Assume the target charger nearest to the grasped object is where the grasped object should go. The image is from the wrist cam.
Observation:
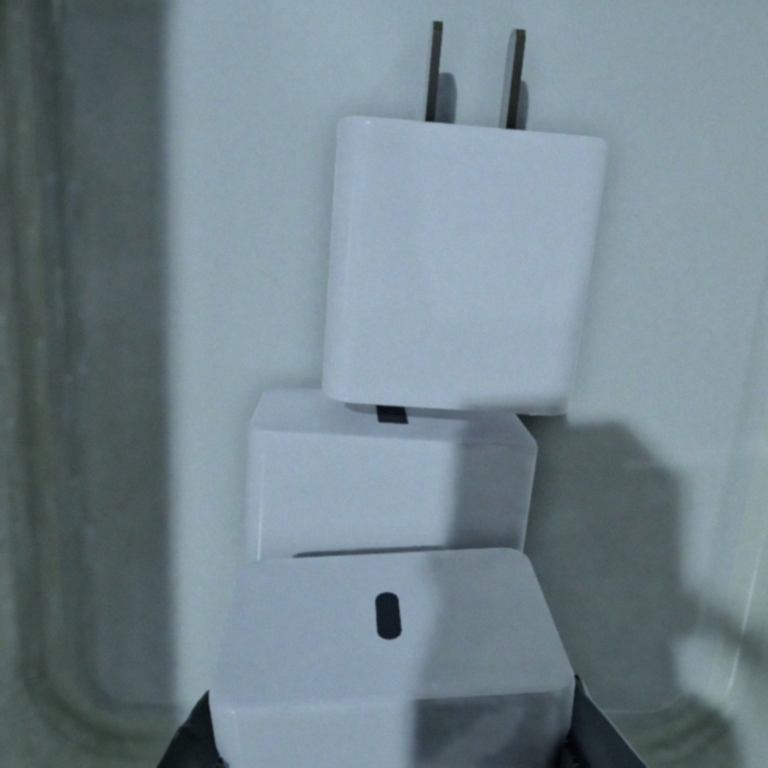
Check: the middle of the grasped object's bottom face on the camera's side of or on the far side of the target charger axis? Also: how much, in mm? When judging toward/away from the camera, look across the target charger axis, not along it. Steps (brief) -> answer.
Leading end at (386,668), target charger at (381,597)
Gap along the axis ≈ 13.5 mm
Pushed straight on, it lands at (382,617)
Its miss has a component of 20.1 px away from the camera
Scale that way ≈ 5.27 px/mm
Offset = 20.1 / 5.27 = 3.8 mm
So: 3.8 mm to the far side
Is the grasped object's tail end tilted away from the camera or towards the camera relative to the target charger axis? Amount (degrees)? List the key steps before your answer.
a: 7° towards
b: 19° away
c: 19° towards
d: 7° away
If it were straight, the grasped object would be seen about 37° from end-on
It's seen about 44° from end-on
Its tail end leans 44 - 37 = 7° away from the camera, so its leading end points towards the camera
So: d
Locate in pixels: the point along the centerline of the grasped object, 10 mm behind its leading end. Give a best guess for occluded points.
(390,723)
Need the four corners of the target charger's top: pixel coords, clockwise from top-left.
(250,427), (538,445), (495,743), (239,735)
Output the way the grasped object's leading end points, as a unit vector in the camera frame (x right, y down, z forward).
[-0.05, -0.38, 0.92]
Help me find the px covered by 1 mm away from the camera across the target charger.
5.3
